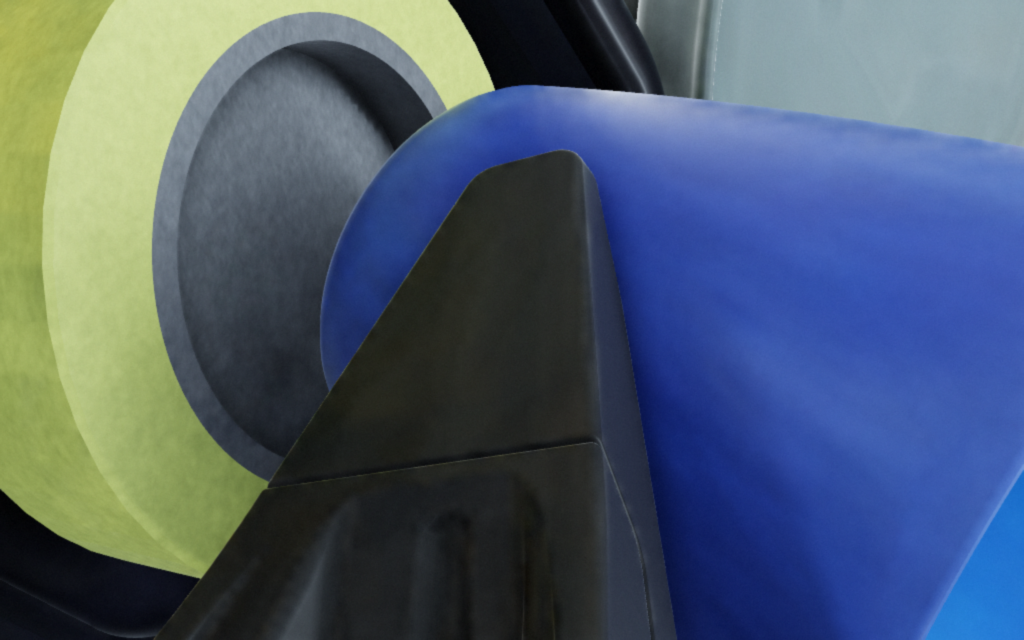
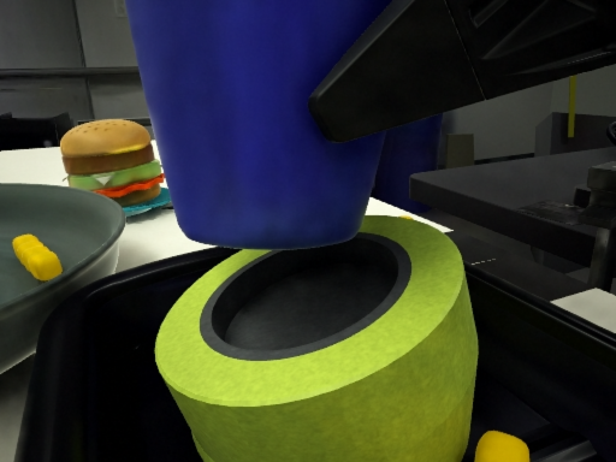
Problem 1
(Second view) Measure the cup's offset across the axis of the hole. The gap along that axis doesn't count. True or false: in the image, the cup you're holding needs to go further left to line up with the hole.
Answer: False
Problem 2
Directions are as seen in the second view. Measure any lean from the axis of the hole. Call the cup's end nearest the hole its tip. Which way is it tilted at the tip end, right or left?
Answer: left
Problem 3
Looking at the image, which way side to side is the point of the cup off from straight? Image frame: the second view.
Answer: Left
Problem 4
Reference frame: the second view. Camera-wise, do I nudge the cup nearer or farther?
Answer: nearer
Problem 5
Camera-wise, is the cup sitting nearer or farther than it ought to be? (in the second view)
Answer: farther
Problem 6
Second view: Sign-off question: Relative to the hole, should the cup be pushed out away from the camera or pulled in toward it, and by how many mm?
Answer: In toward the camera, 5.7 mm
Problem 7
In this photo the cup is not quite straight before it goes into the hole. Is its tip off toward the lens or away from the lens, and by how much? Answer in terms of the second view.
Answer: Toward the lens, 11.3°
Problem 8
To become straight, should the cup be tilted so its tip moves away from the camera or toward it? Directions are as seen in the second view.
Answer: It should be tilted so its tip moves away from the camera.
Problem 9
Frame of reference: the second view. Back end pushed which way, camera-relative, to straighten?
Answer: Toward the camera.
